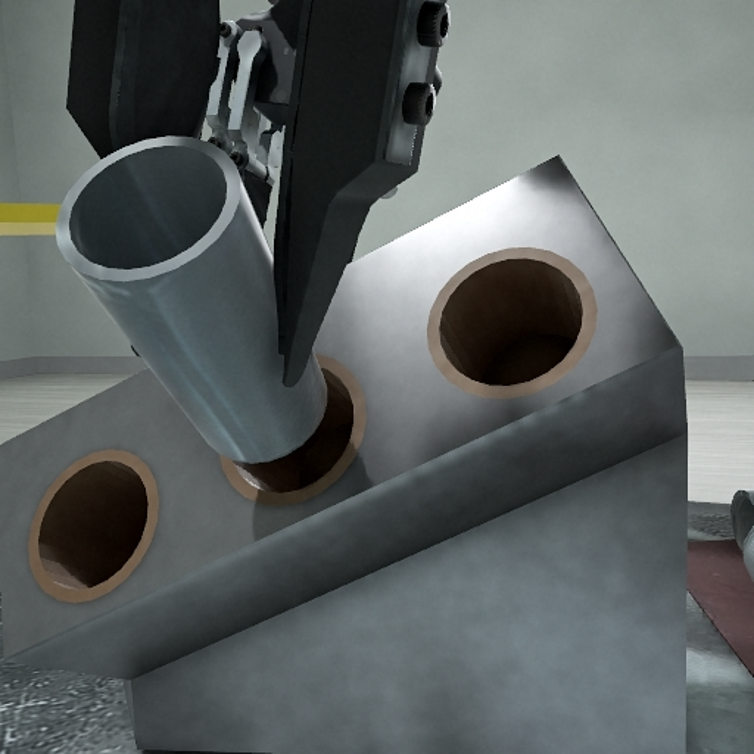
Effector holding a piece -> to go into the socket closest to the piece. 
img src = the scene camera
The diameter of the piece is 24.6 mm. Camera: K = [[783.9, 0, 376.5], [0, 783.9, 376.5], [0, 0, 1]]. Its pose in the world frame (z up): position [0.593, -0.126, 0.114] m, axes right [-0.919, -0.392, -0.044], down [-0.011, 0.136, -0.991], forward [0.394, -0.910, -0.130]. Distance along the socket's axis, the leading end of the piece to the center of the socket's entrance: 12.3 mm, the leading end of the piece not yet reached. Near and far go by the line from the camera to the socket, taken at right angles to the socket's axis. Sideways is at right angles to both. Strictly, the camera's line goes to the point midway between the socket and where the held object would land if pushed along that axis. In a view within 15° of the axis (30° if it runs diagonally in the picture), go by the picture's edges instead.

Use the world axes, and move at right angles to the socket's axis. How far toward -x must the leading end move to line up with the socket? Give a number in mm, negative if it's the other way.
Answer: -0.4

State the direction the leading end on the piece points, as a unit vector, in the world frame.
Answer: [0.19, -0.76, -0.62]

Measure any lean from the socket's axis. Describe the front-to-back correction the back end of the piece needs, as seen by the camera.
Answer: Leaning away from the camera

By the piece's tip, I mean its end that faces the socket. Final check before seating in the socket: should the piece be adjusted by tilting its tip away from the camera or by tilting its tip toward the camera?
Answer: It should be adjusted by tilting its tip 6° toward the camera.

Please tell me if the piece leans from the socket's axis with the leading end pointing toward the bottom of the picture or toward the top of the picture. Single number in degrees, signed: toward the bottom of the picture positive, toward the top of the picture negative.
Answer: +11

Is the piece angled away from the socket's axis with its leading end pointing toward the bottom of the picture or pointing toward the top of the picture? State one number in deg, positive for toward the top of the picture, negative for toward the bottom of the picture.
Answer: -11

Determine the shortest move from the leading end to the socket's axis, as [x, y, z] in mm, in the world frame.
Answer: [0.4, 0.0, 0.0]

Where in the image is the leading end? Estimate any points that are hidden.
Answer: (262, 402)

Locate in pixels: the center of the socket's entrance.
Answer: (290, 426)

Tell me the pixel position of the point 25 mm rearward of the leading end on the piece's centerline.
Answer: (218, 327)

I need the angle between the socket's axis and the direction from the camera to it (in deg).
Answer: 35

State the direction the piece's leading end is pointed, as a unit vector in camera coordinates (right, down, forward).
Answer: [0.15, 0.51, 0.85]

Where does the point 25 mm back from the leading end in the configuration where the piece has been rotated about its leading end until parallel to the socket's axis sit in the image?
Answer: (187, 341)
